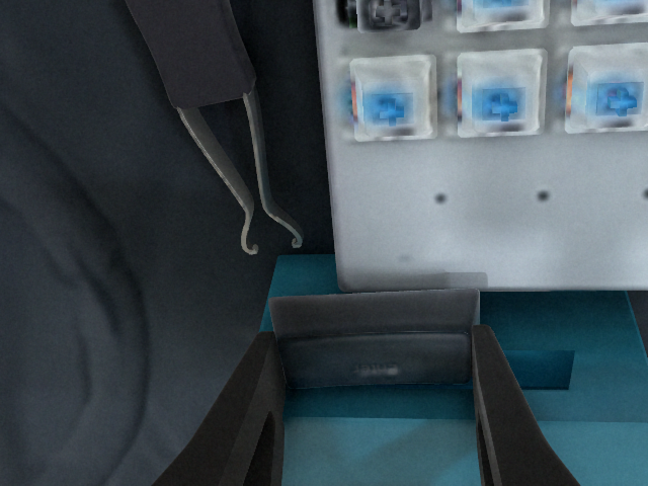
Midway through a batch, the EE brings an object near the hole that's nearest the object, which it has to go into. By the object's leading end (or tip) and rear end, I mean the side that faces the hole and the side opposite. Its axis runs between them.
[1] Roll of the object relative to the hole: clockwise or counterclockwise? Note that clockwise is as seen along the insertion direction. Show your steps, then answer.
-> Across its leading end, its midline runs from [279, 377] to [480, 372]
Matched to the hole, that would run from [279, 375] to [480, 374]
So it's rolled about 2° counterclockwise
Answer: Counterclockwise

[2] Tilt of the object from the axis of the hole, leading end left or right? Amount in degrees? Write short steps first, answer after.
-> Leading end at [378, 375]
10 mm back along its center line: [374, 339]
If it were straight, that would be at [375, 339]
The difference has a component of 0.9 px left
At about 5.06 px/mm, that's 0.9 / 5.06 = 0.2 mm
Its rear end leans asin(0.2 / 10) = 1° that way, so its leading end points right
Answer: Right, 1 degree

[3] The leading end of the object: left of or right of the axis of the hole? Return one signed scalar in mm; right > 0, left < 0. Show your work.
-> Leading end at [378, 375], hole at [468, 369]
Gap along the axis ≈ 1.0 mm
Pushed straight in, it lands at [378, 378]
Its miss has a component of 90.6 px left
Scale that way ≈ 4.9 px/mm
Offset = 90.6 / 4.9 = 18.5 mm
Answer: -18.5

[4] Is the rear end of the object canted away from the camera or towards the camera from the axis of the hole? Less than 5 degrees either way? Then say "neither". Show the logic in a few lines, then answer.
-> Leading end at [378, 375]
10 mm back along its center line: [374, 339]
If it were straight, that would be at [375, 339]
The difference has a component of 0.9 px away from the camera
At about 3.55 px/mm, that's 0.9 / 3.55 = 0.3 mm
Its rear end leans asin(0.3 / 10) = 2° that way, so its leading end points towards the camera
Answer: neither

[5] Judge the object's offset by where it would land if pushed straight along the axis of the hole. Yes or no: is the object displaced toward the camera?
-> Yes
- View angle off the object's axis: 45 degrees
